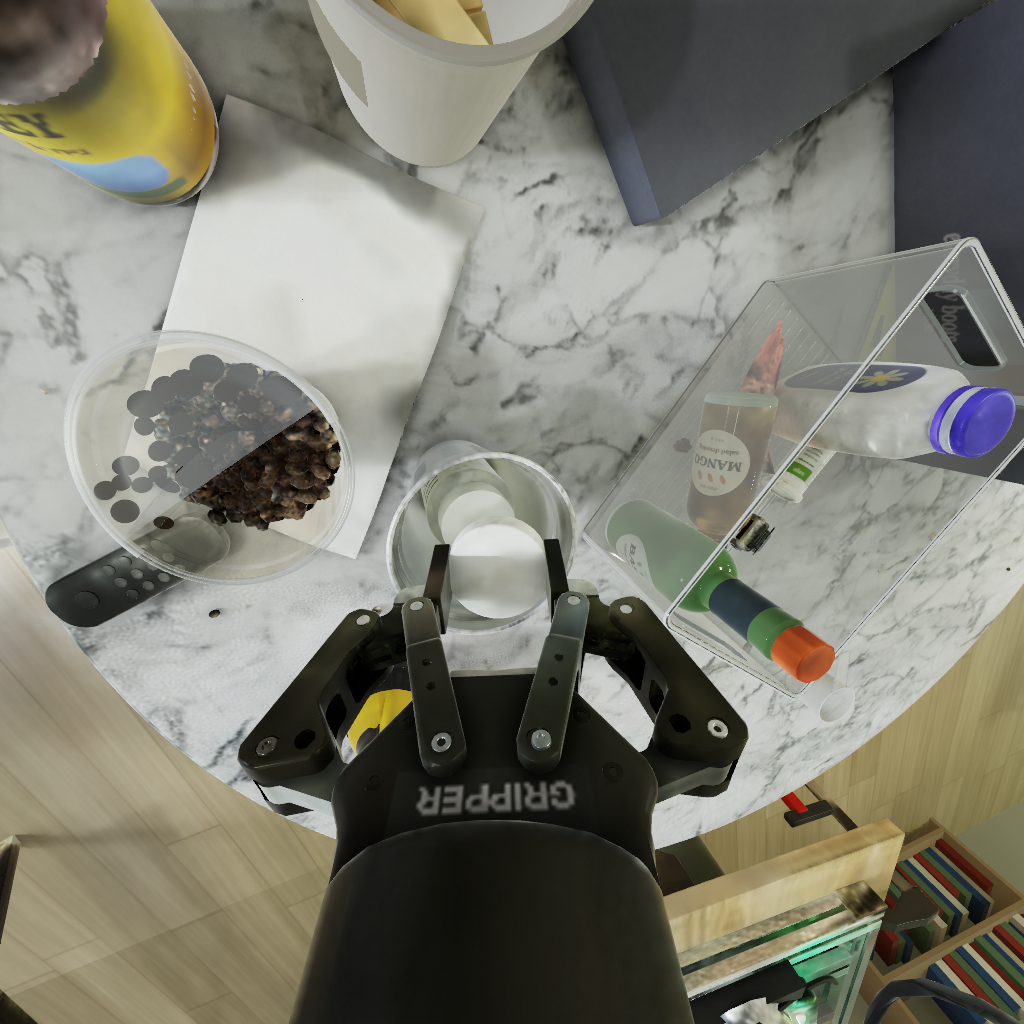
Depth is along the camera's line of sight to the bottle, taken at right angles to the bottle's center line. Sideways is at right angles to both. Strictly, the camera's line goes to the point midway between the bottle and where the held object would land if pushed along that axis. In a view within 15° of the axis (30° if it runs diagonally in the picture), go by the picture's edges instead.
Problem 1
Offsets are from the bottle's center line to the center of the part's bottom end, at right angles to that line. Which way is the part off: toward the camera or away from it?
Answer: Away from the camera, 6 mm.
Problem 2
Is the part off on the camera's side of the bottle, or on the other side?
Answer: the other side
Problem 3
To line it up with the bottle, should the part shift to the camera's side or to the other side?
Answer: the camera's side
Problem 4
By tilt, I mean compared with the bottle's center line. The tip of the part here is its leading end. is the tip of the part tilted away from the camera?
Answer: yes
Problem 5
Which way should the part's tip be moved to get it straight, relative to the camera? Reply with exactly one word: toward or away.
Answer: toward
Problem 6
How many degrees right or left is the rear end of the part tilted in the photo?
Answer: 12.4° left.
